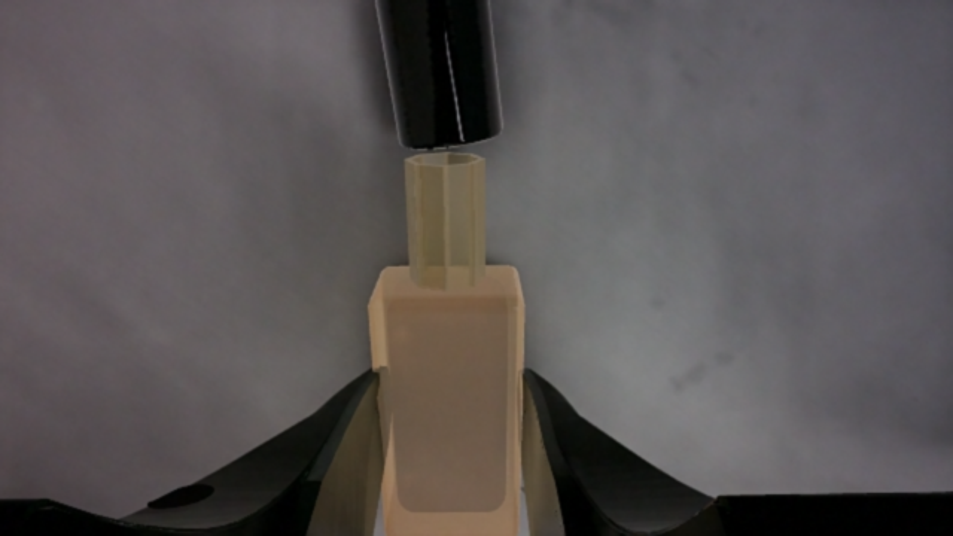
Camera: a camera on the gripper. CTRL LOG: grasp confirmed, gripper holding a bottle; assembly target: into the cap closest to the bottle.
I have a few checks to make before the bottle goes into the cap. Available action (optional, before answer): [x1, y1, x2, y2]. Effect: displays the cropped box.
[240, 90, 580, 430]
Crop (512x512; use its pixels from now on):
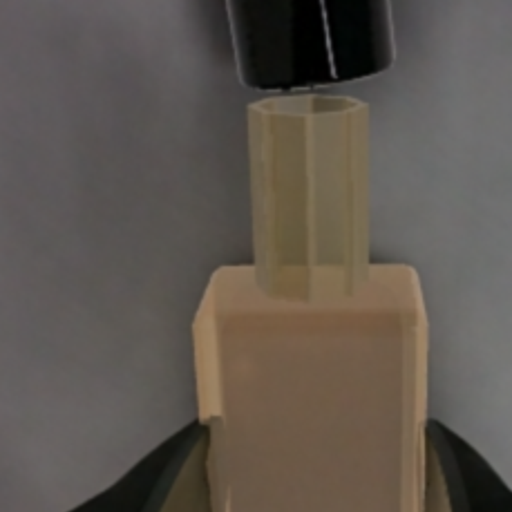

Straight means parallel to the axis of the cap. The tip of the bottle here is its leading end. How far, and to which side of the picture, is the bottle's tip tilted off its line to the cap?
7° to the right

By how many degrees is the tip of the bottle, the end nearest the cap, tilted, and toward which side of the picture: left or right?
7° to the right
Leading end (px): (308, 104)
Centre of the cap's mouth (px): (318, 75)
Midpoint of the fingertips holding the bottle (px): (315, 404)
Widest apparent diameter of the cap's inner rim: 131 px
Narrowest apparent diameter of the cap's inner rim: 20 px
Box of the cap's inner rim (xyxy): [253, 63, 383, 89]
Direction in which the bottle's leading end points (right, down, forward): [-0.01, -0.94, -0.35]
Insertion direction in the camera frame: [-0.13, -0.93, -0.35]
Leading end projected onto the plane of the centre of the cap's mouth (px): (304, 78)
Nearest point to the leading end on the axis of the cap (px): (322, 102)
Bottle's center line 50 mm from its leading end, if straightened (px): (353, 419)
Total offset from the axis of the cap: 0.0020 m
